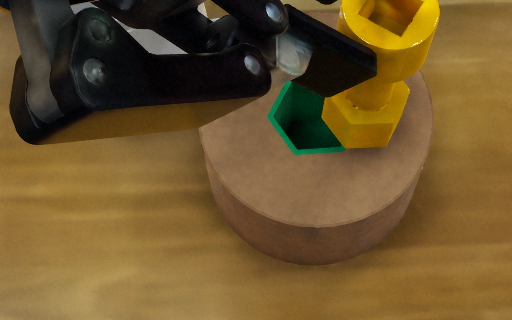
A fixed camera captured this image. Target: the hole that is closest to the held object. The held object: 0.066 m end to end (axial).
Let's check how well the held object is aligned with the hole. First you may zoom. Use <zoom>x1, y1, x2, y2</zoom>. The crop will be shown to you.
<zoom>170, 0, 440, 270</zoom>
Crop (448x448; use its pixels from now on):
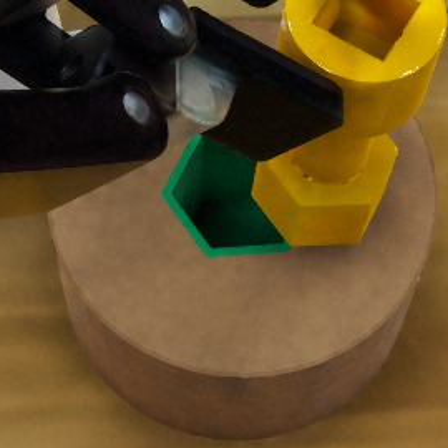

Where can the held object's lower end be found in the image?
(317, 193)

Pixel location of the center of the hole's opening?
(241, 188)

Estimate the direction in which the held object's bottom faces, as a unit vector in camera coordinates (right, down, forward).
[-0.02, 0.43, 0.90]

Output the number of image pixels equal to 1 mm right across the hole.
4.7

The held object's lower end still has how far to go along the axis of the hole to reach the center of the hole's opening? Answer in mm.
2.0 mm

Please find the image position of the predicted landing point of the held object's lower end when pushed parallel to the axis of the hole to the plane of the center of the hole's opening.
(316, 196)

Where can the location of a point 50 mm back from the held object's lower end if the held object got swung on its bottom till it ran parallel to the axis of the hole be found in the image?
(337, 84)

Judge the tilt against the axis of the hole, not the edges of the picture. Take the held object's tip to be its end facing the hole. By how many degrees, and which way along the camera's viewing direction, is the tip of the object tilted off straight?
5° toward the camera

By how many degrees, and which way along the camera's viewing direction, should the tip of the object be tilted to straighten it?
5° away from the camera

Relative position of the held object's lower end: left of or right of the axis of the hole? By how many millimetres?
right, 16.1 mm

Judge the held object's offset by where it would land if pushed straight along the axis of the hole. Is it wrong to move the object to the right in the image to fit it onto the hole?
Yes

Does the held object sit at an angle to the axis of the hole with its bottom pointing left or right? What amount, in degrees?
left, 2°

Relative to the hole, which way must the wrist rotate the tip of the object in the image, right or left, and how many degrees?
Right, 2 degrees

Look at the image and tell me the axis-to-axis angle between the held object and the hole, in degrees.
6°
